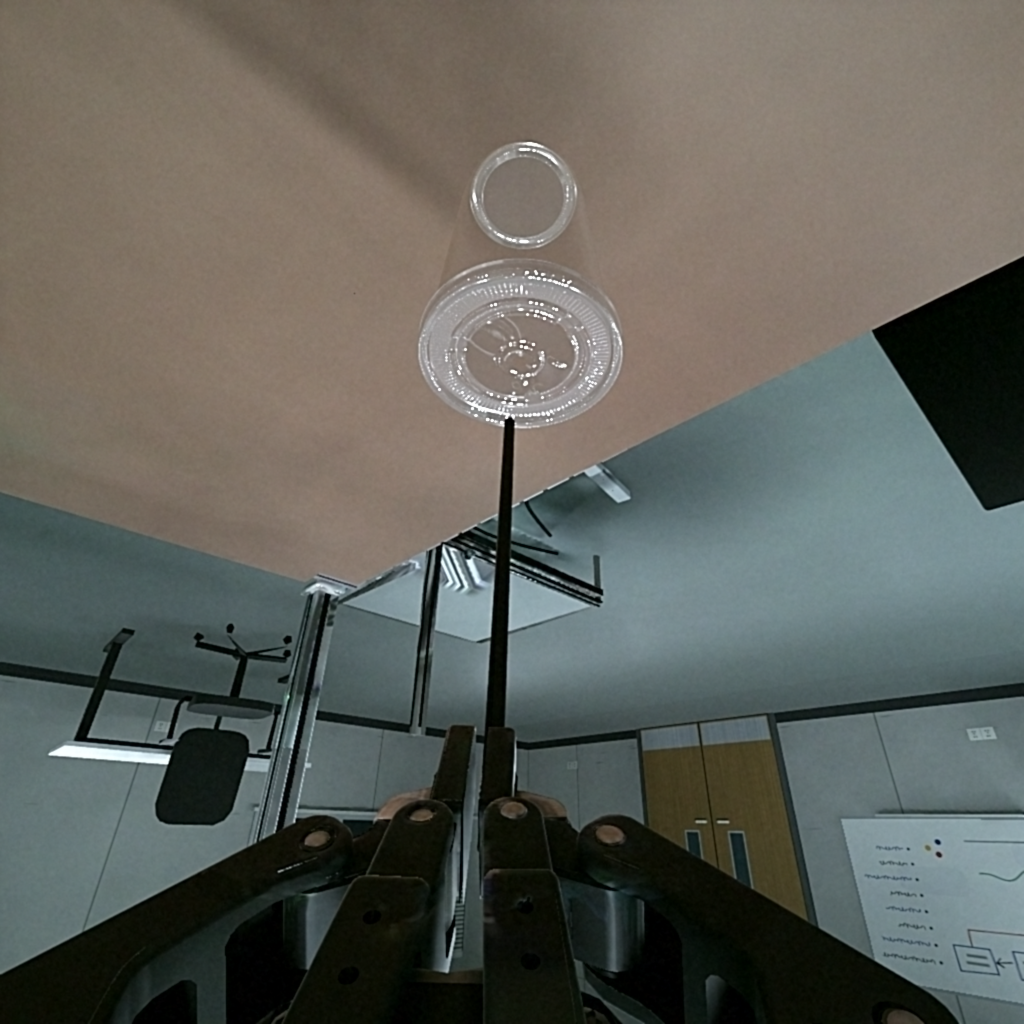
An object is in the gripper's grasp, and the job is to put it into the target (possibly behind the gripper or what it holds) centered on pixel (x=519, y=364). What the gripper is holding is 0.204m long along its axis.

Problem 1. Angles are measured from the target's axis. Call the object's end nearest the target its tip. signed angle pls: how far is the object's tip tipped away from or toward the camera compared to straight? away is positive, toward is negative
+21.2°
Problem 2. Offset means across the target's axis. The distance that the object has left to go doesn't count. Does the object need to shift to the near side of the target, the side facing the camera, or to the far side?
near
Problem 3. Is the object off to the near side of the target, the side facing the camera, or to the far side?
far
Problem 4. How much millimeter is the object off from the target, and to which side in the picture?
4 mm to the left
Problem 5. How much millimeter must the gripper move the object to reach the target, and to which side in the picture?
4 mm to the right
